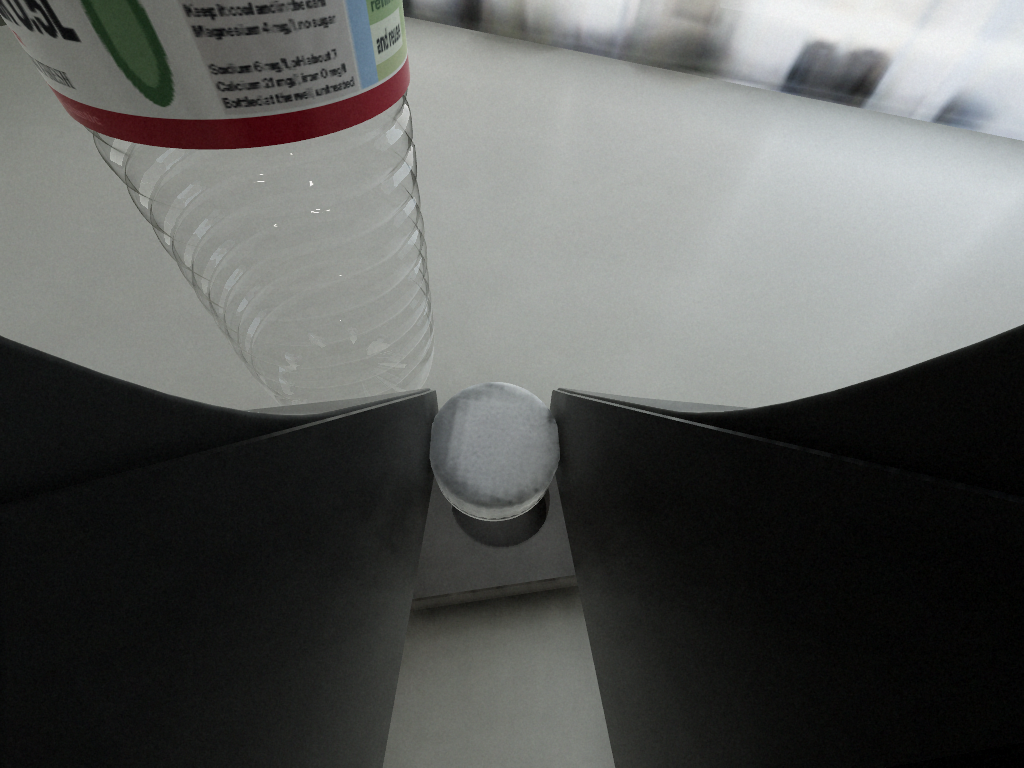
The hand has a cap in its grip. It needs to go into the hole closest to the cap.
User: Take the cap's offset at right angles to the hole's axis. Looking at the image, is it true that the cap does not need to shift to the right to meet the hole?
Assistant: No
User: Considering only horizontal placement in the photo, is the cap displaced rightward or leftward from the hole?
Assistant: It's displaced leftward.
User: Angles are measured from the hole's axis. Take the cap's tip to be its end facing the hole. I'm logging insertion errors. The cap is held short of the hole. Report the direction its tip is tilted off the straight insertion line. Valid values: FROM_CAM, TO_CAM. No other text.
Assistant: FROM_CAM
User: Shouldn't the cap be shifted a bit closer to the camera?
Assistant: No
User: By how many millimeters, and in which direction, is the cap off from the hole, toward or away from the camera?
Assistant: 3.9 mm toward the camera
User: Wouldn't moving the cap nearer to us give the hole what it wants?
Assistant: No
